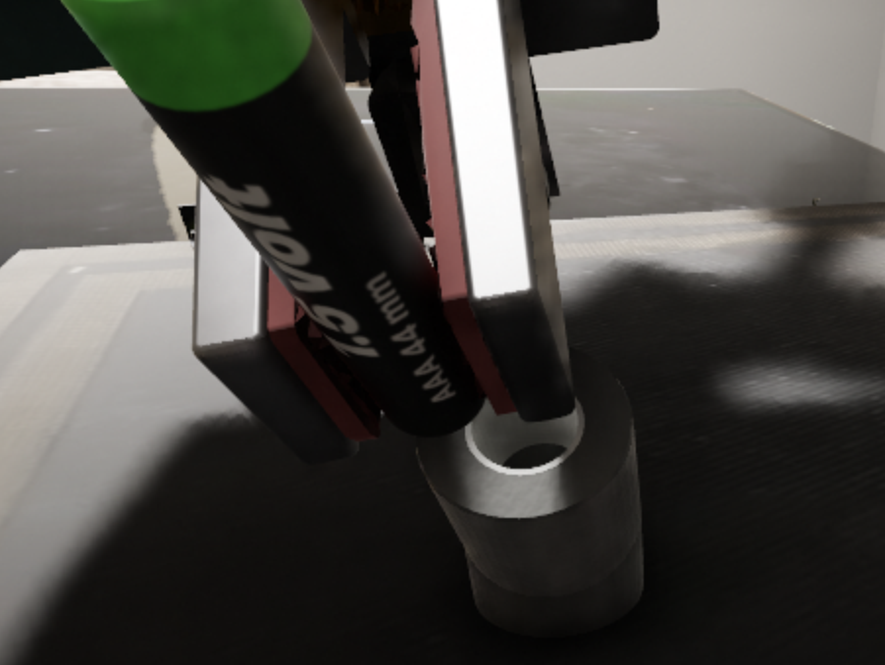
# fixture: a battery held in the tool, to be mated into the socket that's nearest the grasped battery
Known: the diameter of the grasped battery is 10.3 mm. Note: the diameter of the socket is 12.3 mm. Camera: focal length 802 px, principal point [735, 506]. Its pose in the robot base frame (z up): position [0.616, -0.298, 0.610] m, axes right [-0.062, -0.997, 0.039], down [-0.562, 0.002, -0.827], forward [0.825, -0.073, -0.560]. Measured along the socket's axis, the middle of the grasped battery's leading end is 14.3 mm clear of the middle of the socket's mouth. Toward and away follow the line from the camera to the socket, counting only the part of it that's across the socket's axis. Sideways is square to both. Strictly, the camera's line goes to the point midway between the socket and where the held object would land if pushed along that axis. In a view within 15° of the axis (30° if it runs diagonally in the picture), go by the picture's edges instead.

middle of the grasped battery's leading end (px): [437, 394]
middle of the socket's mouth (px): [525, 424]
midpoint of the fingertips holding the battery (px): [408, 382]
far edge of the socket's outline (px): [509, 384]
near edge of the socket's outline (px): [541, 466]
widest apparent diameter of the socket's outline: 107 px
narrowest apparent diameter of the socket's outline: 86 px
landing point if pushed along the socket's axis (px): [470, 468]
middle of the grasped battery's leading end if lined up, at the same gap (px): [501, 346]
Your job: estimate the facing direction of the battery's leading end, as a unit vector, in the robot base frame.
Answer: [0.54, -0.05, -0.84]
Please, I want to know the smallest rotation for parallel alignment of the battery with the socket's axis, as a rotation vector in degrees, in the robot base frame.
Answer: [2, 5, 1]
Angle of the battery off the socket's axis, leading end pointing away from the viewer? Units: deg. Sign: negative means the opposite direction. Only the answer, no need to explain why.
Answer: 4
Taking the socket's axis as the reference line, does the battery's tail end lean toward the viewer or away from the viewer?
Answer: toward
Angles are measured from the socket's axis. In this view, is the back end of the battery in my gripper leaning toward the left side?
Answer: Yes
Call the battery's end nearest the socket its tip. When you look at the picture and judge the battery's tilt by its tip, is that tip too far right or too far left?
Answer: The tip is too far right.
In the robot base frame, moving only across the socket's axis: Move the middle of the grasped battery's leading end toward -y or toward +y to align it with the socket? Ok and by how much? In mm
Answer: 6 mm -y
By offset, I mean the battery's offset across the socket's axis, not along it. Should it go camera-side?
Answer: No.
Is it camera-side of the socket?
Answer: Yes.
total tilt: 6°
